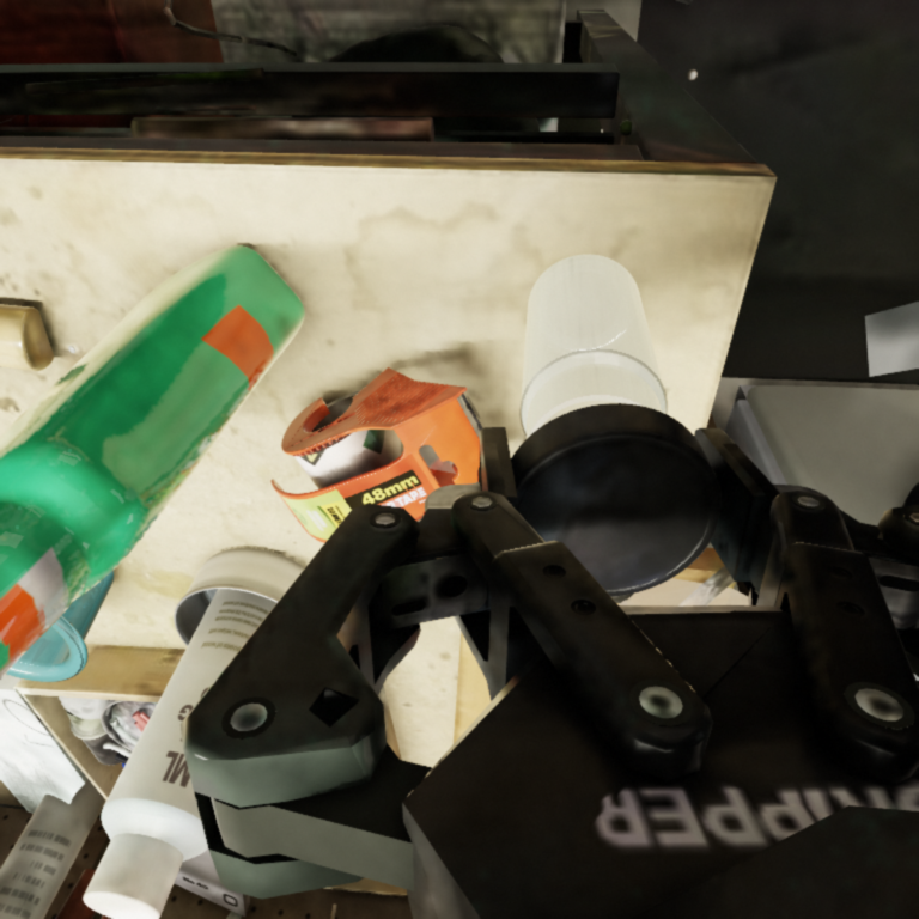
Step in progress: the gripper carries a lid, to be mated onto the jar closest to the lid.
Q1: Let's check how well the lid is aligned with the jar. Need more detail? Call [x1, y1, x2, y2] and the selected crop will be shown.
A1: [470, 300, 830, 660]
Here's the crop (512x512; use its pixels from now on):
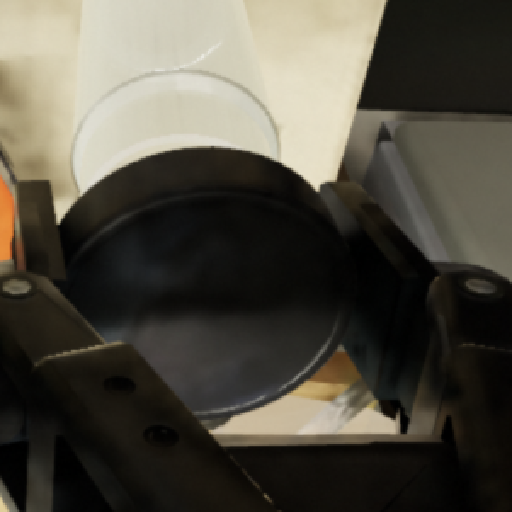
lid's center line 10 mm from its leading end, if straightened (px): [192, 310]
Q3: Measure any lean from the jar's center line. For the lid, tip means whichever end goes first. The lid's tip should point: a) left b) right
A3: b
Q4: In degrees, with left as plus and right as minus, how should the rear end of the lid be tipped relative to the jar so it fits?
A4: +6°
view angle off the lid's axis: 39°
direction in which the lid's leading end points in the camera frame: [0.01, -0.57, 0.82]
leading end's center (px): [188, 271]
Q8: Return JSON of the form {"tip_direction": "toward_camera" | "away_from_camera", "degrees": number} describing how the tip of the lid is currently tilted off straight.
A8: {"tip_direction": "away_from_camera", "degrees": 2}
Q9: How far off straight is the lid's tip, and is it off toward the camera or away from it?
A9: 2°, away from the camera
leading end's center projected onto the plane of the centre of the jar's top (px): [180, 180]
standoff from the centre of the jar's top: 28.0 mm
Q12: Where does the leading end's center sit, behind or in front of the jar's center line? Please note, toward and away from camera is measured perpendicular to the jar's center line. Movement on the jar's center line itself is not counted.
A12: in front
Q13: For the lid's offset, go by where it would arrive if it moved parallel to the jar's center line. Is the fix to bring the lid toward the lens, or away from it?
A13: Away from the lens, 9.5 mm.
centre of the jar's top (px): [178, 219]
